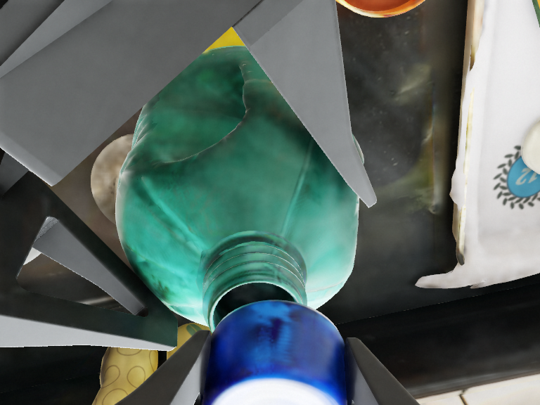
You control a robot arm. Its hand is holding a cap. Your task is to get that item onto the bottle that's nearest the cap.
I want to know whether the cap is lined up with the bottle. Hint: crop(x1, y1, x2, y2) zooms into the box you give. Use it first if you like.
crop(160, 175, 390, 405)
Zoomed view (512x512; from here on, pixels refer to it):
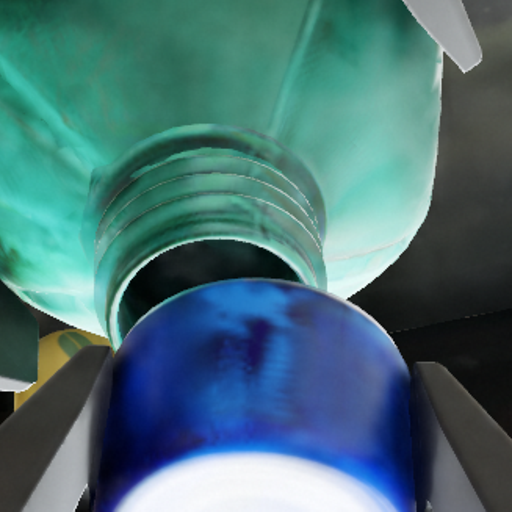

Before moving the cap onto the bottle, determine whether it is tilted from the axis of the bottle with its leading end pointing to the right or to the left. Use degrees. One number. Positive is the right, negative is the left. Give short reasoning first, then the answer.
Leading end at (259, 389)
10 mm back along its center line: (256, 462)
If it were straight, that would be at (269, 458)
The difference has a component of 12.8 px to the left
At about 9.38 px/mm, that's 12.8 / 9.38 = 1.4 mm
Its rear end leans asin(1.4 / 10) = 8° that way, so its leading end points to the right
Final answer: 8

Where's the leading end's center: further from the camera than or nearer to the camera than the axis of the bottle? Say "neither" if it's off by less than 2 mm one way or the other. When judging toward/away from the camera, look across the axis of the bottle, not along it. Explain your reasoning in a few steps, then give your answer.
Leading end at (259, 389), bottle at (214, 320)
Gap along the axis ≈ 12.0 mm
Pushed straight on, it lands at (249, 319)
Its miss has a component of 3.5 px further from the camera
Scale that way ≈ 6.19 px/mm
Offset = 3.5 / 6.19 = 0.6 mm
Final answer: neither

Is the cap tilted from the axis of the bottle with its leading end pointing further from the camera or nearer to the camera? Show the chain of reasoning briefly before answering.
If it were straight, the cap would be seen about 45° from end-on
It's seen about 48° from end-on
Its rear end leans 48 - 45 = 3° further from the camera, so its leading end points nearer to the camera
Final answer: Nearer
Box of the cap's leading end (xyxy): [110, 274, 410, 488]
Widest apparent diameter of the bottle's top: 218 px
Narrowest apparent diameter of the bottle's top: 169 px
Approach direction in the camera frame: [-0.09, -0.44, 0.89]
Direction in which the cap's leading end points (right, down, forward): [0.04, -0.50, 0.87]
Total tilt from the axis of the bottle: 8°
